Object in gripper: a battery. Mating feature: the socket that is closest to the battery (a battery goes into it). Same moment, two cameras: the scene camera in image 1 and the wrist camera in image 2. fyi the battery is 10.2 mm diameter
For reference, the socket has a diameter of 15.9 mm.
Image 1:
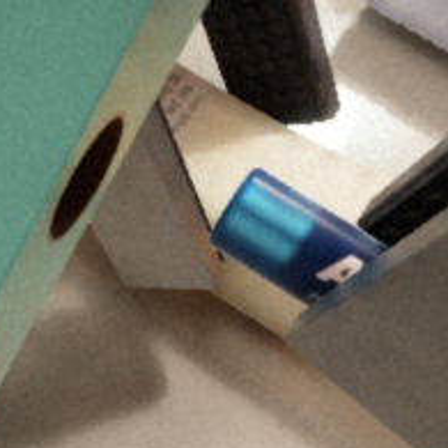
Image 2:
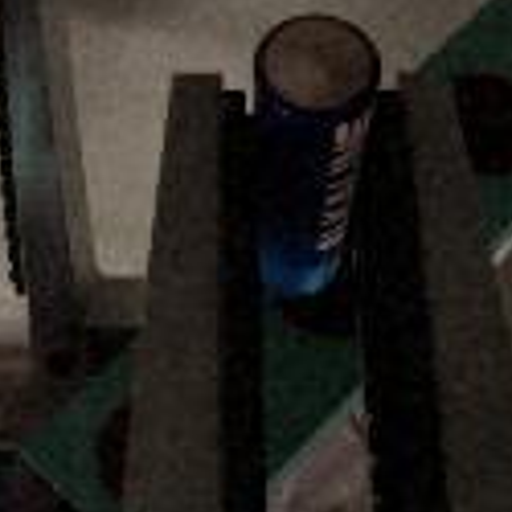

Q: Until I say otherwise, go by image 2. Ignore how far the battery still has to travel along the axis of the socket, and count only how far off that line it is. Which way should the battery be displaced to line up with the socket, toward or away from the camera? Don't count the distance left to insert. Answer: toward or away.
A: away
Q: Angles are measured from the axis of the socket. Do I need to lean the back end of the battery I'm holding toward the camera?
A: Yes.
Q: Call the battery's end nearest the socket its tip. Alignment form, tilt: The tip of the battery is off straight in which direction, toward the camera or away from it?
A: The tip is off straight by 3° toward the camera.
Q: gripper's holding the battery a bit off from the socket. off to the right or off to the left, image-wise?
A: to the left
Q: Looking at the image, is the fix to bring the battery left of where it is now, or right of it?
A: The fix is to bring it right.
